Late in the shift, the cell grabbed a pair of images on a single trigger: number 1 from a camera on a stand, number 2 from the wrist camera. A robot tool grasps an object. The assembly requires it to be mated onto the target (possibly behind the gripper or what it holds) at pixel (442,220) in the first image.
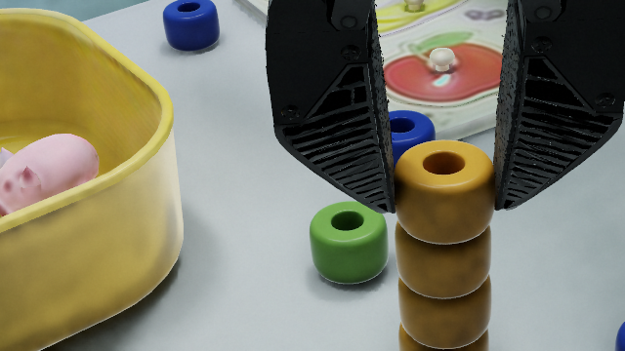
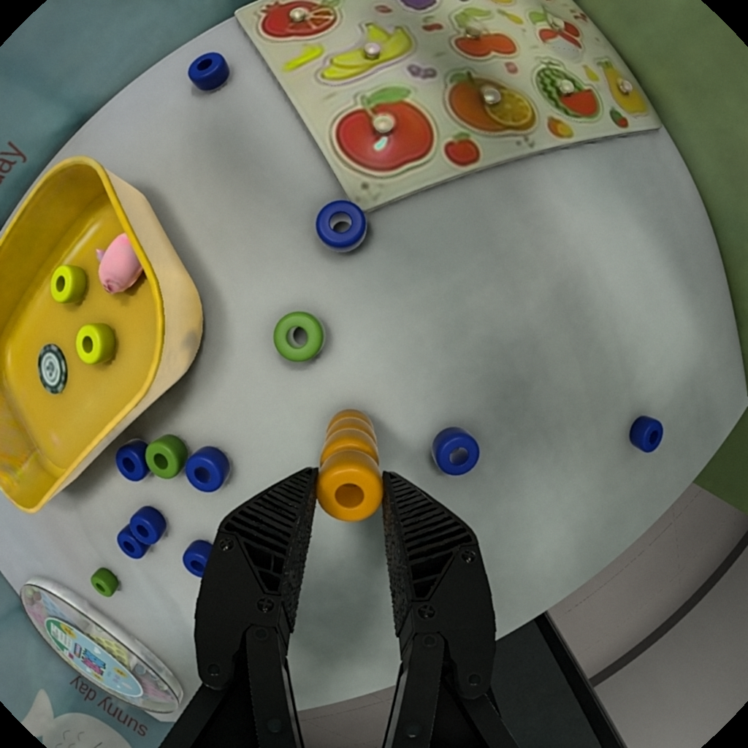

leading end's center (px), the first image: (444, 218)
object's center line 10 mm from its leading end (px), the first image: (444, 190)
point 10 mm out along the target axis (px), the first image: (441, 192)
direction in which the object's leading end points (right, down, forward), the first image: [0.08, 0.83, 0.55]
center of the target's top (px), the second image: (349, 468)
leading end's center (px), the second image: (350, 475)
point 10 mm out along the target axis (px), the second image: (348, 478)
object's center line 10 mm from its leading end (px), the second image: (349, 486)
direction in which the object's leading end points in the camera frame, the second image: [-0.05, -0.16, 0.99]
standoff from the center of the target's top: 2 mm
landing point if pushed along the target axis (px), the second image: (350, 473)
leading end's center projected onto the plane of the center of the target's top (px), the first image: (445, 225)

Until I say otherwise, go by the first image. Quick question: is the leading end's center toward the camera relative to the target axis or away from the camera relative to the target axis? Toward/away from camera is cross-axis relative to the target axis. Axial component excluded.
toward

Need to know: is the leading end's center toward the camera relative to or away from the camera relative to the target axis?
toward

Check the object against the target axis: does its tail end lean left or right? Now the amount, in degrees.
0°

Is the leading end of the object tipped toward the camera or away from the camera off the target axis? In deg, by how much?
0°
